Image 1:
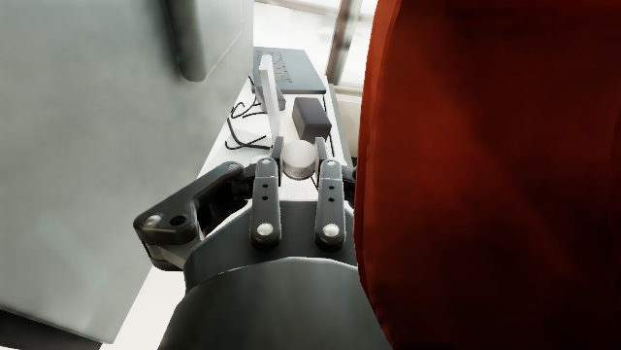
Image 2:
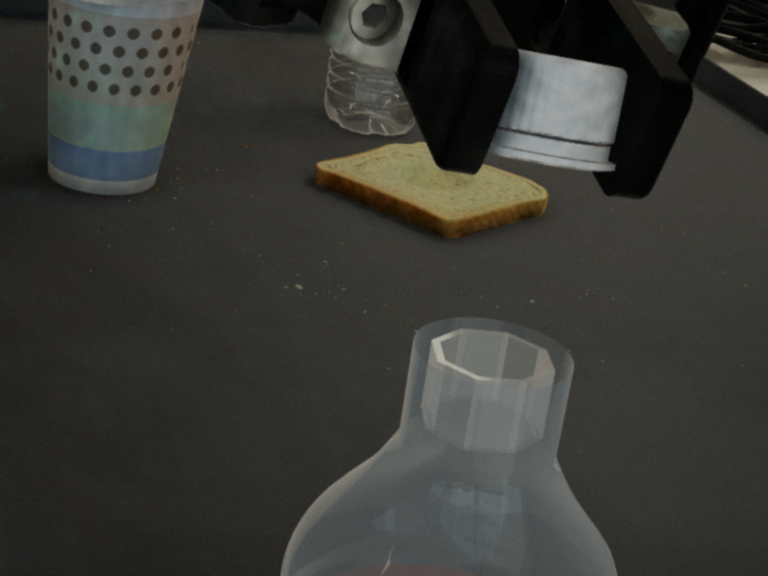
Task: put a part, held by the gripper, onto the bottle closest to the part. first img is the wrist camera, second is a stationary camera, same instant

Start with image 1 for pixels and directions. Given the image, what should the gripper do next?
Swing the part's rear end 5° right and 13° away from the camera, pivoting on its leading end. Then guide it straight on.
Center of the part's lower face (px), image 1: (298, 165)
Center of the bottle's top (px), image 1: (293, 194)
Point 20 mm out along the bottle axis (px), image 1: (296, 179)
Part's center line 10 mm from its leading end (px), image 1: (299, 158)
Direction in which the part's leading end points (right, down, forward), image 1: [-0.06, 0.52, 0.85]
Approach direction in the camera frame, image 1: [-0.17, 0.68, 0.71]
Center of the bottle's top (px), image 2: (493, 355)
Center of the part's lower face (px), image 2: (529, 157)
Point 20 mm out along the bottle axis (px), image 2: (512, 245)
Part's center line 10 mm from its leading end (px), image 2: (541, 95)
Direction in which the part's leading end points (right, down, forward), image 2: [-0.18, 0.97, 0.16]
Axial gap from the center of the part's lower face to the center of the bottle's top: 35.4 mm
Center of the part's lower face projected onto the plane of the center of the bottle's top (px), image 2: (493, 355)
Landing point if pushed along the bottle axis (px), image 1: (293, 194)
